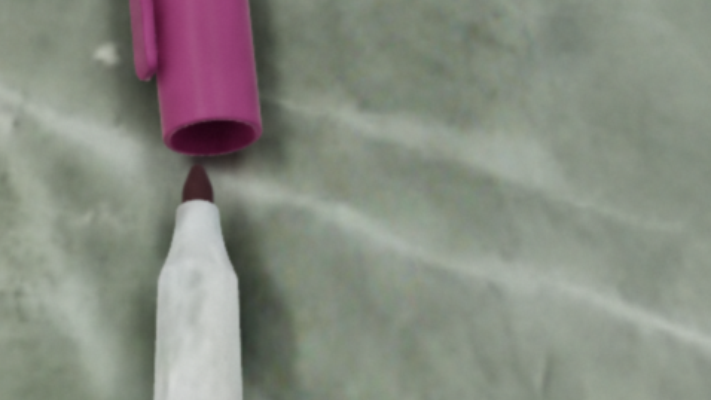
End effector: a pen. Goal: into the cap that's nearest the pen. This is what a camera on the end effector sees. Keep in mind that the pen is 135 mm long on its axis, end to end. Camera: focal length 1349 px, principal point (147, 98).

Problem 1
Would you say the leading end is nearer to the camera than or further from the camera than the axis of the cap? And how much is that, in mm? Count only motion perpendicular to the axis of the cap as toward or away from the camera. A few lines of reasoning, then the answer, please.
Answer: Leading end at (197, 165), cap at (212, 137)
Gap along the axis ≈ 4.5 mm
Pushed straight in, it lands at (193, 126)
Its miss has a component of 12.6 px nearer to the camera
Scale that way ≈ 3.6 px/mm
Offset = 12.6 / 3.6 = 3.5 mm
Answer: 3.5 mm nearer
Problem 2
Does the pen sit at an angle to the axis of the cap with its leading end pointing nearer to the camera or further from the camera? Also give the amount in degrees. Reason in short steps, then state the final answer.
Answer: If it were straight, the pen would be seen about 69° from end-on
It's seen about 55° from end-on
Its back end leans 69 - 55 = 14° nearer to the camera, so its leading end points further from the camera
Answer: 14° further
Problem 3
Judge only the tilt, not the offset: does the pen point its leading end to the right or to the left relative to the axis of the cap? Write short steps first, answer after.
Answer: Leading end at (197, 165)
20 mm back along its center line: (198, 337)
If it were straight, that would be at (216, 353)
The difference has a component of 16.1 px to the left
At about 10.28 px/mm, that's 16.1 / 10.28 = 1.6 mm
Its back end leans asin(1.6 / 20) = 5° that way, so its leading end points to the right
Answer: right
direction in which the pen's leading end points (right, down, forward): [0.02, -0.79, 0.61]
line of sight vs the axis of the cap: 67°
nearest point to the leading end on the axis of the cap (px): (216, 175)
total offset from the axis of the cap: 4.0 mm
